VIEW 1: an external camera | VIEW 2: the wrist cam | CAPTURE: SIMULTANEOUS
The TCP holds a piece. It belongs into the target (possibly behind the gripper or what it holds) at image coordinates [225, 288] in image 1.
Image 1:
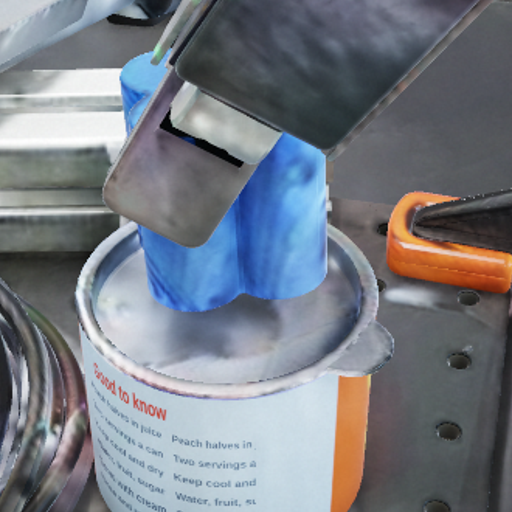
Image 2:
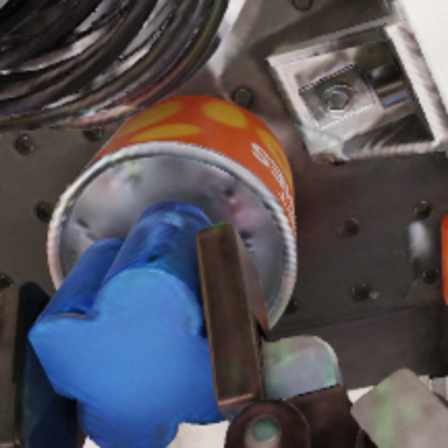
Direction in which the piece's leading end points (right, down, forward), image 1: [0.09, 0.80, 0.59]

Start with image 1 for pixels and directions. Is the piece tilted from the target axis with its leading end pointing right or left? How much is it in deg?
Right, 4°

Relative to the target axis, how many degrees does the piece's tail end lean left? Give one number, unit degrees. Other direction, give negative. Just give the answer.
4
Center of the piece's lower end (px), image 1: (230, 253)
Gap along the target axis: 9.5 mm

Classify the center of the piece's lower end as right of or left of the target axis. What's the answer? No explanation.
Right
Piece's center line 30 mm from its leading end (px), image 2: (145, 346)
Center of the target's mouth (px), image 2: (168, 263)
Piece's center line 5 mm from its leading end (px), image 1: (229, 233)
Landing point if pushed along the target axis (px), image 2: (171, 266)

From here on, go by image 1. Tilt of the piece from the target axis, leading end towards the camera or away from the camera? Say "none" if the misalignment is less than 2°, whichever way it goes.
Towards

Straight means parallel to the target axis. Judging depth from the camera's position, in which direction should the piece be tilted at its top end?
Toward the camera's position

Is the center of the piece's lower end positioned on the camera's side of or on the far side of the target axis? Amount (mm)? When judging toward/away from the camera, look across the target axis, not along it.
Far side, 0.3 mm
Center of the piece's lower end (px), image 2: (165, 284)
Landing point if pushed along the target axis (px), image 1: (230, 288)
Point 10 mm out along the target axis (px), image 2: (162, 282)

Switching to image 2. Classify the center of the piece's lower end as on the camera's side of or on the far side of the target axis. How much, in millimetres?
Far side, 0.6 mm
